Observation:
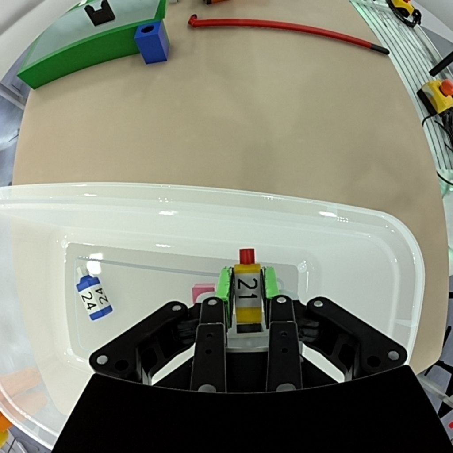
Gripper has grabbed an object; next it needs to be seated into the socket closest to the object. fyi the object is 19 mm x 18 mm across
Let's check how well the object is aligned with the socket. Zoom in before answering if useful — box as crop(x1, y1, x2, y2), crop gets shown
crop(160, 190, 320, 350)
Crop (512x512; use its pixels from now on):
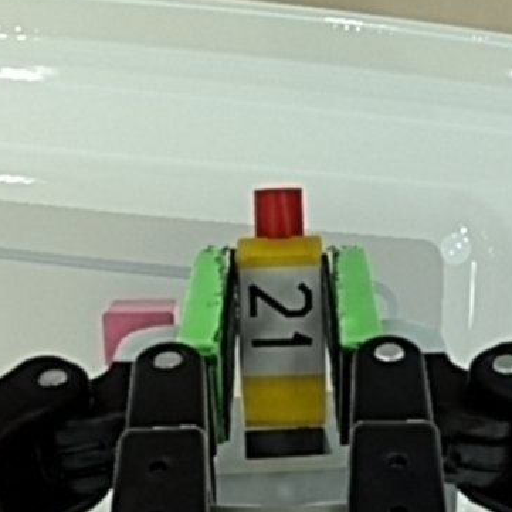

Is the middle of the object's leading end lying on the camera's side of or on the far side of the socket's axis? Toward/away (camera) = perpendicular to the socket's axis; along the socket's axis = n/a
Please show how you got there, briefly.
Leading end at (284, 426), socket at (286, 442)
Gap along the axis ≈ 6.4 mm
Pushed straight in, it lands at (285, 451)
Its miss has a component of 9.1 px towards the camera
Scale that way ≈ 1.56 px/mm
Offset = 9.1 / 1.56 = 5.8 mm
=> camera's side

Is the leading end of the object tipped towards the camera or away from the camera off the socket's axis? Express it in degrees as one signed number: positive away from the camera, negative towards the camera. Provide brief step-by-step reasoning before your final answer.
If it were straight, the object would be seen about 69° from end-on
It's seen about 74° from end-on
Its back end leans 74 - 69 = 5° away from the camera, so its leading end points towards the camera
=> -5

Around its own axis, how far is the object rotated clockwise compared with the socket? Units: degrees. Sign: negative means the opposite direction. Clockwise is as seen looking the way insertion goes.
5
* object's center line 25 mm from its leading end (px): (282, 323)
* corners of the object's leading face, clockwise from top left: (244, 425), (325, 423), (326, 427), (243, 429)
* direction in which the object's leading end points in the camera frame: [0.03, 0.99, -0.15]
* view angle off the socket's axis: 68 degrees
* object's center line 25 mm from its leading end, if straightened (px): (281, 324)
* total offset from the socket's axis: 5.8 mm
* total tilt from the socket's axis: 5 degrees
